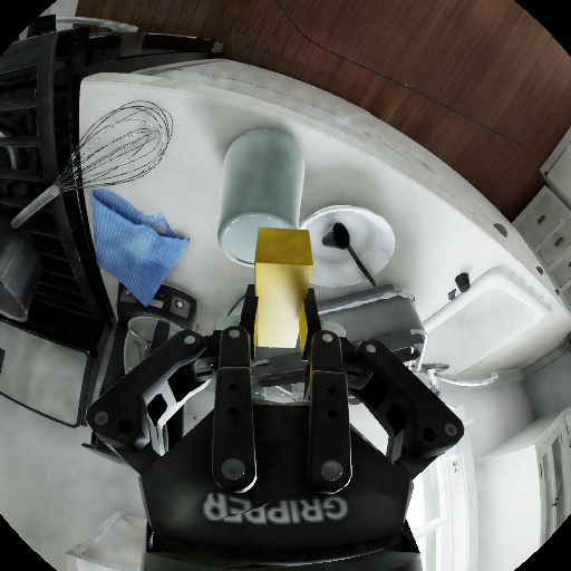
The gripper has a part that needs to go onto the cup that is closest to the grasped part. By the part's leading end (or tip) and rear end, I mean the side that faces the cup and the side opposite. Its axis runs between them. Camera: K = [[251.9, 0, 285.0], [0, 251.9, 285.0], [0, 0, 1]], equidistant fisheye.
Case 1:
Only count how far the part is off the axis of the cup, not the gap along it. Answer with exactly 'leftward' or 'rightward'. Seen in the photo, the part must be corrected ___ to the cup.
leftward
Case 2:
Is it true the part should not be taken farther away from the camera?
Yes
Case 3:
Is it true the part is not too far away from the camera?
No
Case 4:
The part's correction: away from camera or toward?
Toward the camera.
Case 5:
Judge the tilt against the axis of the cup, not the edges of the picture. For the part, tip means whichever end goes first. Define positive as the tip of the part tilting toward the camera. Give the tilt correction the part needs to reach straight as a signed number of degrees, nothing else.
3
